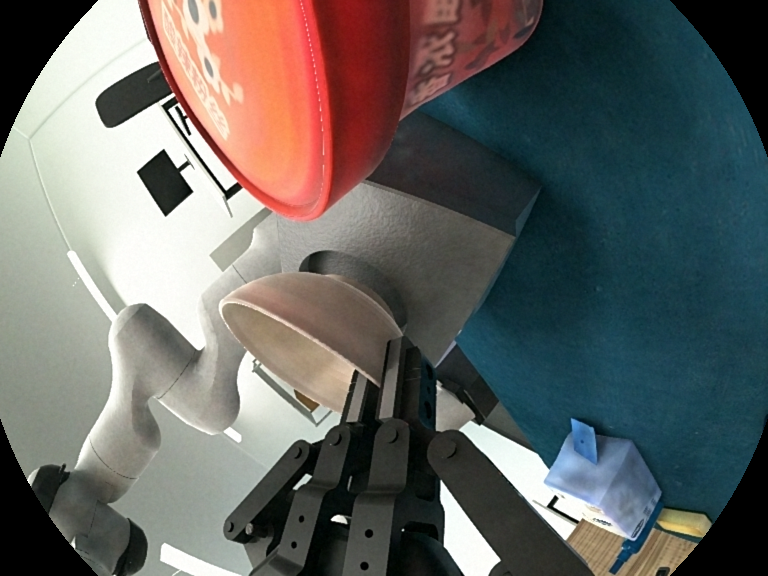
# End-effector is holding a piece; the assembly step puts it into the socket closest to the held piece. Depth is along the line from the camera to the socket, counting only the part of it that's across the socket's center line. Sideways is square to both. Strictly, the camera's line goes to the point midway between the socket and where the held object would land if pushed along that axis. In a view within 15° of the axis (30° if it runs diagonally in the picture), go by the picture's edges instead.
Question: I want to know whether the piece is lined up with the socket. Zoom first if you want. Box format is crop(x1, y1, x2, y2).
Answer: crop(240, 160, 490, 410)
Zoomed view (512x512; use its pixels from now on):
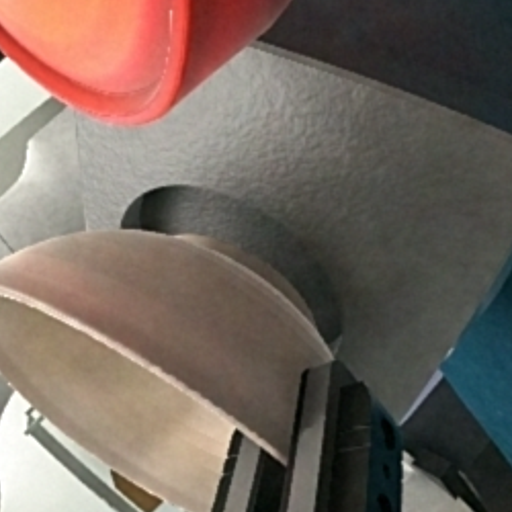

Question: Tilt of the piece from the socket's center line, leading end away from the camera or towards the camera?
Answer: towards

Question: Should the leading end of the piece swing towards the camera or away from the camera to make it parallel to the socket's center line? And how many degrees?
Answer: away, 6°

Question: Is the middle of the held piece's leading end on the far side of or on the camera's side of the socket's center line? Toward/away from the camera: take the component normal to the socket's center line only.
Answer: camera's side

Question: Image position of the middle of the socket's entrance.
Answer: [225, 293]

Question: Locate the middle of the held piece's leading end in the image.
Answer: [234, 303]

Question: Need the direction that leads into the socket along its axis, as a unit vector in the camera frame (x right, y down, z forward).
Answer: [0.37, -0.64, 0.67]

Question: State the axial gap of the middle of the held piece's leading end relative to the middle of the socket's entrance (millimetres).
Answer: 5 mm

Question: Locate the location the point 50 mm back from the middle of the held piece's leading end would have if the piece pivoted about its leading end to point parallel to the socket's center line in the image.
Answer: [149, 436]

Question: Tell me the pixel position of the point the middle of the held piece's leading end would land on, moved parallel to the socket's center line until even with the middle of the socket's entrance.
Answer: [241, 292]
